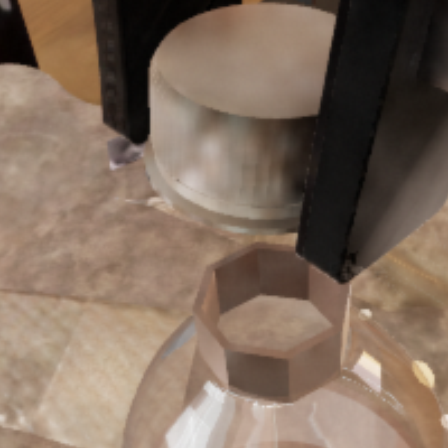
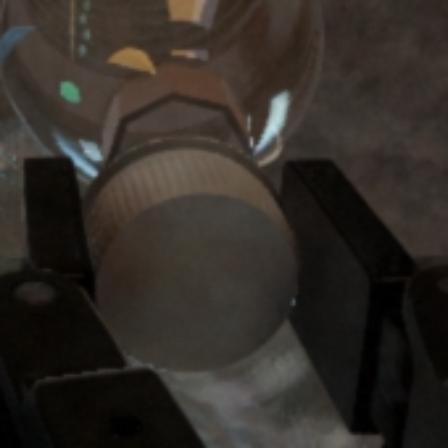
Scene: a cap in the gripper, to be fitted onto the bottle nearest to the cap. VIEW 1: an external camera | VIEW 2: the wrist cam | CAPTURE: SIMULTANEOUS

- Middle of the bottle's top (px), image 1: (270, 296)
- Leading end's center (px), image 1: (257, 159)
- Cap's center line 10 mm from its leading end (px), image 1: (264, 95)
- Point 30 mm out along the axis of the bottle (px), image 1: (260, 142)
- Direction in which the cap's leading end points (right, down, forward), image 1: [0.06, 0.70, 0.71]
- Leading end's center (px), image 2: (177, 233)
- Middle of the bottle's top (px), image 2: (179, 159)
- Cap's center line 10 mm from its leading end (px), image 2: (189, 266)
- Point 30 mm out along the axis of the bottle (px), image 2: (196, 262)
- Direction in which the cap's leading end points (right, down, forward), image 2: [-0.04, -0.36, 0.93]
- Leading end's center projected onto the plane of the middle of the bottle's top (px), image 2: (165, 150)
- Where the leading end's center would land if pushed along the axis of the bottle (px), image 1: (266, 283)
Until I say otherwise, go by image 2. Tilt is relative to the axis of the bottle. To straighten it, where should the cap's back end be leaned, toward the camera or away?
It should be leaned away from the camera.
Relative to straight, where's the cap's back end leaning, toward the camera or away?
It's leaning toward the camera.
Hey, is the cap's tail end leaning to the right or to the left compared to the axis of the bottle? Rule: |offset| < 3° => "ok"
Right
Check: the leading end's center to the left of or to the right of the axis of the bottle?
Left
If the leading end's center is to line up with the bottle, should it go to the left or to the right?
Right
